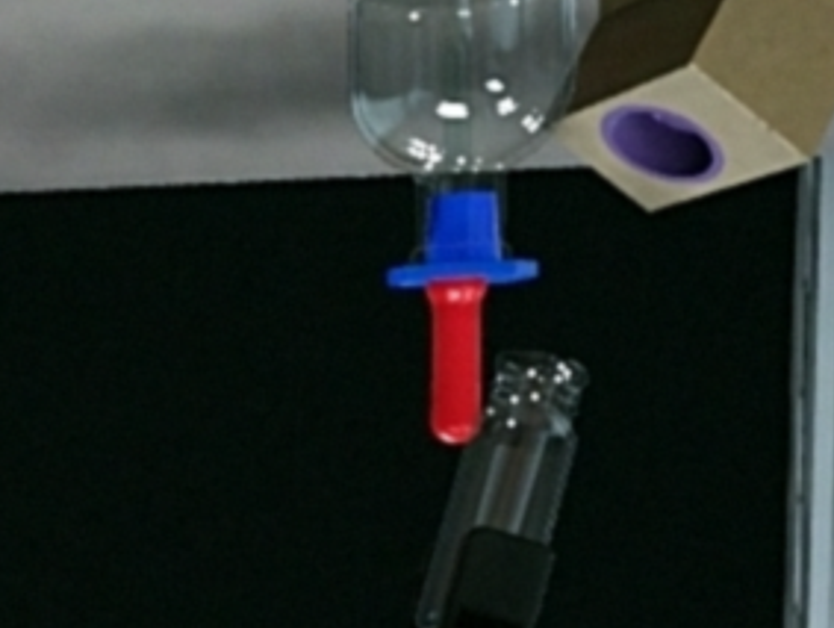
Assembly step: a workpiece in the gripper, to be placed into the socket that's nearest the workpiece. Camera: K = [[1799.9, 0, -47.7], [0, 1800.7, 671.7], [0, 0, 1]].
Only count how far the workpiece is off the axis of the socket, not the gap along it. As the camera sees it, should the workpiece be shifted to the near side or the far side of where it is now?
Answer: the far side
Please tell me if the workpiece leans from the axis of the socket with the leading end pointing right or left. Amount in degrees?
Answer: 12° left
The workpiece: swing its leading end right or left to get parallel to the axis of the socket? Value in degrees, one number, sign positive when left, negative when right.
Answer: -12
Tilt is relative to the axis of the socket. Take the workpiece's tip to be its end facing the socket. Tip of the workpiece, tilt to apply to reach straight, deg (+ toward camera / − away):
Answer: -6°
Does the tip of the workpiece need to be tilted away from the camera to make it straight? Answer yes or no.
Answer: yes
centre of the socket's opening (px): (661, 145)
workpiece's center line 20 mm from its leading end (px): (521, 438)
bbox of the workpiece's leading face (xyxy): [497, 348, 588, 380]
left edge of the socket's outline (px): (611, 124)
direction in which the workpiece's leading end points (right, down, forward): [0.28, -0.96, 0.04]
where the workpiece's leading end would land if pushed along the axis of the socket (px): (668, 130)
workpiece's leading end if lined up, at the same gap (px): (537, 375)
